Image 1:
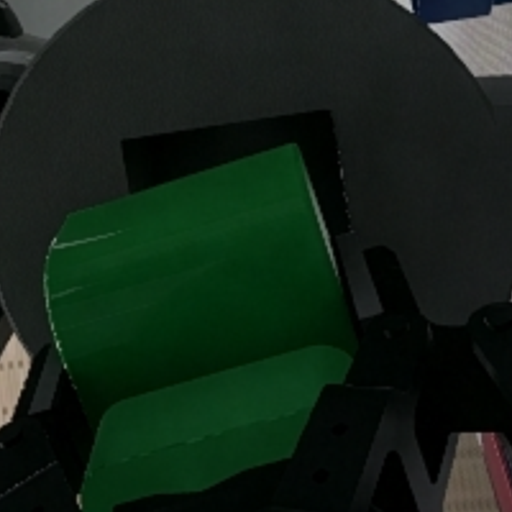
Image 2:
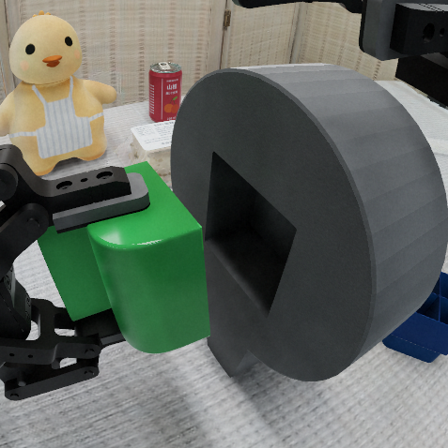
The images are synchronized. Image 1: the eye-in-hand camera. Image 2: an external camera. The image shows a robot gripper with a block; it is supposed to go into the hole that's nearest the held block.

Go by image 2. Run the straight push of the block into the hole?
Not yet. Swing the block's rear end 5° closer to the camera, pivoting on its leading end. Turn it 9° clockwise, as seen from its rear end. Shift the block 6.1 mm down in the image. Then slide it straight in.
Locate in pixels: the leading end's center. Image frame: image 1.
(218, 288)
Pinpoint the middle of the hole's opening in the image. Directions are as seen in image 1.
(241, 228)
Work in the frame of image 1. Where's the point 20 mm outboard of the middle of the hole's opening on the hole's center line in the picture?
(235, 251)
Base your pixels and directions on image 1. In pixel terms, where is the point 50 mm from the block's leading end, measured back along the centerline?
(210, 403)
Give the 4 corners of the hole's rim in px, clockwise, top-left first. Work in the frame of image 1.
(119, 139), (331, 108), (365, 317), (156, 340)
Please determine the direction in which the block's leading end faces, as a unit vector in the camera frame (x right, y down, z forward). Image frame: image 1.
[0.05, -0.17, 0.98]
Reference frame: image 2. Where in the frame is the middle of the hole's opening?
(240, 236)
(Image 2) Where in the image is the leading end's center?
(176, 246)
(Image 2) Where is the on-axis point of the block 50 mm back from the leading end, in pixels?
(73, 281)
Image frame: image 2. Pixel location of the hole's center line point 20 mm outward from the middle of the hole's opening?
(206, 249)
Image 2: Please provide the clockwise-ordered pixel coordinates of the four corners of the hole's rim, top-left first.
(212, 150), (297, 228), (266, 319), (204, 241)
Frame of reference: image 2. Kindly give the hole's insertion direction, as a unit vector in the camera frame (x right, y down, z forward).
[0.85, -0.30, 0.43]
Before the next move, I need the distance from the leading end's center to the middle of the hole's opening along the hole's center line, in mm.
33.7 mm
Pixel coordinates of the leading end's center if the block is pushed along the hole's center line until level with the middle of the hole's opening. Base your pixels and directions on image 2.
(236, 225)
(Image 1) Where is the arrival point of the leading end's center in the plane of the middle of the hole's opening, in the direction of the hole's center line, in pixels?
(230, 244)
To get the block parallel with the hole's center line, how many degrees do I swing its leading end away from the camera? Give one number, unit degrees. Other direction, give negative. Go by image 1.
2
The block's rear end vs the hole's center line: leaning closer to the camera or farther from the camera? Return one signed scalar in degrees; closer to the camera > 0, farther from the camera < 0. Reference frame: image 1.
-2
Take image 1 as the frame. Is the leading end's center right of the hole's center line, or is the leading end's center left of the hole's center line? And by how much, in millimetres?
left, 2.0 mm
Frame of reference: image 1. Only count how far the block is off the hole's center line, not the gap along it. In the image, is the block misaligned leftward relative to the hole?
Yes
